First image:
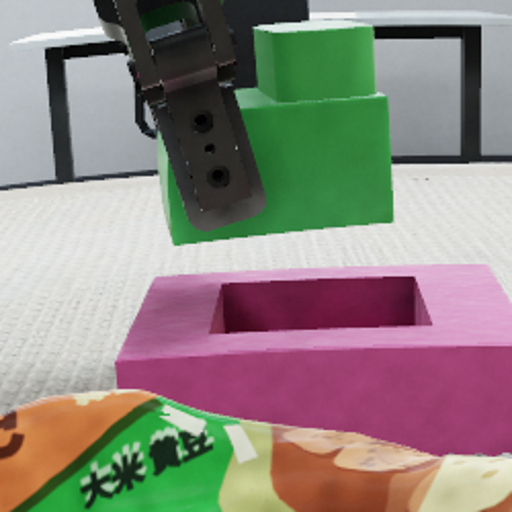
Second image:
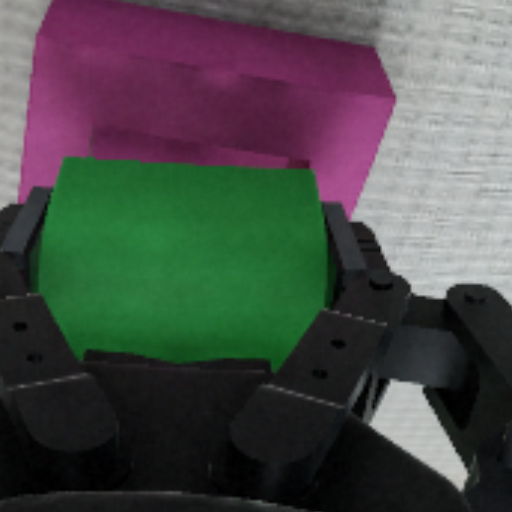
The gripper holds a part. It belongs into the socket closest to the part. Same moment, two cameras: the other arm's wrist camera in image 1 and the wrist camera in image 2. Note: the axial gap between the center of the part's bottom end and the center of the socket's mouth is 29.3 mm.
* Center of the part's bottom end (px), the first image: (271, 214)
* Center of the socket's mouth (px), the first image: (319, 302)
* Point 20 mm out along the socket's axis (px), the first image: (317, 240)
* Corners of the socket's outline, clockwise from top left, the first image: (221, 283), (415, 276), (433, 326), (208, 334)
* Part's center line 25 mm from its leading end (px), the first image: (264, 134)
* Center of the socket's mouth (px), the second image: (182, 226)
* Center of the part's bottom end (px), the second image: (182, 258)
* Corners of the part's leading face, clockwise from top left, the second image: (63, 155), (314, 169), (284, 339), (71, 327)
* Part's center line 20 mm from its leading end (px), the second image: (179, 309)
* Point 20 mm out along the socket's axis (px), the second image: (179, 270)
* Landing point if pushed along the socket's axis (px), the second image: (186, 192)
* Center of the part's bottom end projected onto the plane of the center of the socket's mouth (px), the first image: (275, 305)

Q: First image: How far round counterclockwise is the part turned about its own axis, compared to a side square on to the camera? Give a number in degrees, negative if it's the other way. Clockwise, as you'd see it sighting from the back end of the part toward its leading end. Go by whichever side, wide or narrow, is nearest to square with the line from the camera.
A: 6

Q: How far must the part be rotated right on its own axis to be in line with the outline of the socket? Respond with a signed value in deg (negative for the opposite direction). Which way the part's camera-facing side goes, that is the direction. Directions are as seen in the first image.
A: -8

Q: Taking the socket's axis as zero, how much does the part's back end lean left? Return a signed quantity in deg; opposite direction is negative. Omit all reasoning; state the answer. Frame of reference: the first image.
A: 2

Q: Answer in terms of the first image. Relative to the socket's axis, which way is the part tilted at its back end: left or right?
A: Left
